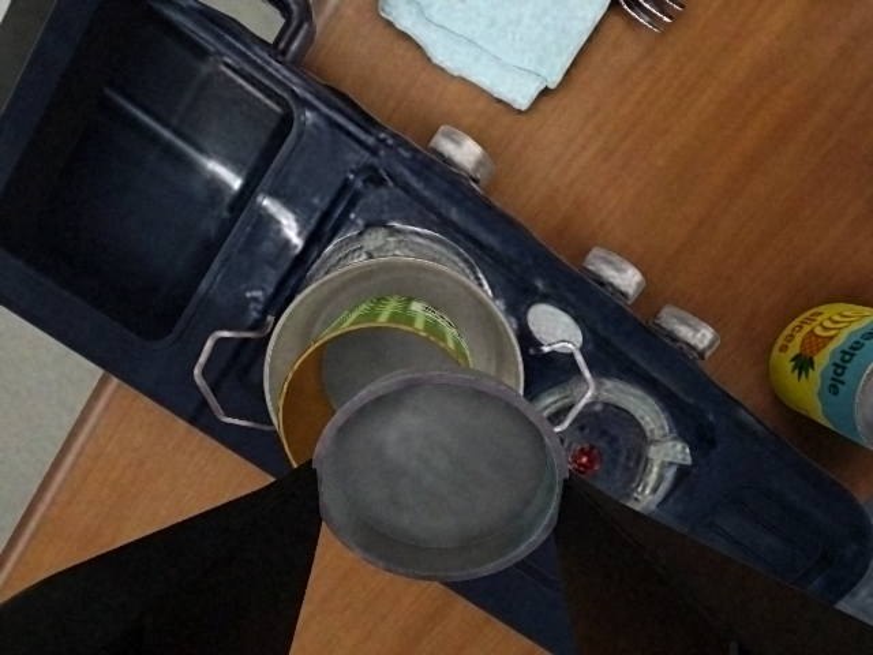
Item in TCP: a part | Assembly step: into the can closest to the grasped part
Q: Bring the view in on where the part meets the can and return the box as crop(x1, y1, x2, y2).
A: crop(230, 135, 750, 655)
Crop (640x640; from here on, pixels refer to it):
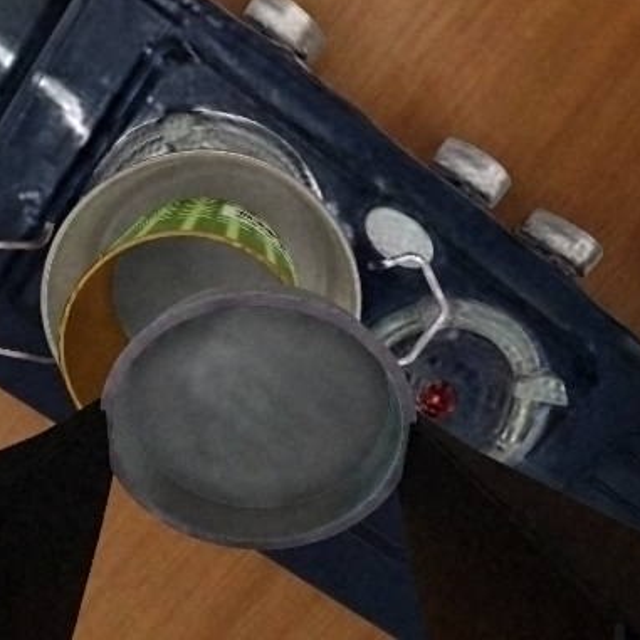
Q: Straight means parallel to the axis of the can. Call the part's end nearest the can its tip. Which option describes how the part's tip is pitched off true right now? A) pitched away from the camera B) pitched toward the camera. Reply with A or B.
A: B
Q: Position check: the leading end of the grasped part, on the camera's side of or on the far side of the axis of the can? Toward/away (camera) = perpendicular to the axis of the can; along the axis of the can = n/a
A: far side
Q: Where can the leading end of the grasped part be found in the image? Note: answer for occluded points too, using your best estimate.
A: [257, 401]
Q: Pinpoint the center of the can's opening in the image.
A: [186, 354]
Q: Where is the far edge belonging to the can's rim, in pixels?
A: [173, 462]
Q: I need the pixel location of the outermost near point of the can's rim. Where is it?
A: [200, 235]
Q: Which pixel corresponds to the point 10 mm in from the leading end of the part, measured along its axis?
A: [256, 432]
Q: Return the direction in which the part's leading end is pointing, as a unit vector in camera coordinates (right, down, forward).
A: [0.02, -0.36, 0.93]
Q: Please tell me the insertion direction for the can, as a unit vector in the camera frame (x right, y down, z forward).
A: [0.00, -0.22, 0.98]
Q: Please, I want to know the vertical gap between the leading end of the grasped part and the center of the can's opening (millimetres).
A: 15 mm
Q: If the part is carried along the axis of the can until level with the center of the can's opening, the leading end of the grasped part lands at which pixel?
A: [256, 369]
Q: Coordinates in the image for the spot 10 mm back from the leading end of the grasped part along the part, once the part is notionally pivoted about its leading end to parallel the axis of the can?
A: [257, 426]
